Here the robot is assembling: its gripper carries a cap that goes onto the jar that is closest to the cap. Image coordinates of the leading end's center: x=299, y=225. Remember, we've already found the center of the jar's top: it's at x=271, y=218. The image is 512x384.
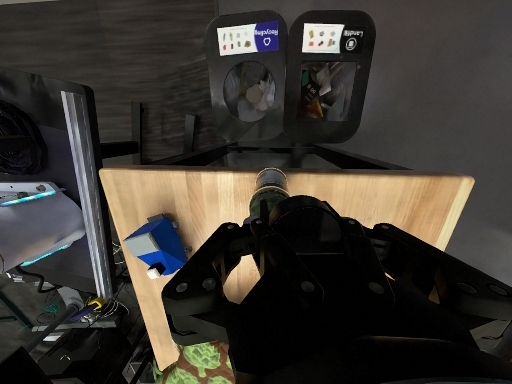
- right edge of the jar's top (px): x=293, y=216
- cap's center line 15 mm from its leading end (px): x=303, y=236
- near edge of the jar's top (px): x=267, y=198
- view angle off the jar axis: 28°
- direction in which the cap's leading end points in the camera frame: [0.03, -0.33, 0.94]
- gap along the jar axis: 26 mm
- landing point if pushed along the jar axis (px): x=294, y=210
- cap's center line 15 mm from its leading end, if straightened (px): x=302, y=236

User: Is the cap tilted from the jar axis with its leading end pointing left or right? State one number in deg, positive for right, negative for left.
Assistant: -3

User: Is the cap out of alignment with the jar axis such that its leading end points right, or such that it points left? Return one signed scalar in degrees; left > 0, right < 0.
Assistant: 3

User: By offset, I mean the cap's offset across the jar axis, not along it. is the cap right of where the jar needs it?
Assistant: yes

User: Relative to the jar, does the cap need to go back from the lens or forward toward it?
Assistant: Back from the lens, 6 mm.

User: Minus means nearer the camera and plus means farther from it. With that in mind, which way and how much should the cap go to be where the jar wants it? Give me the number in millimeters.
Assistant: +6 mm
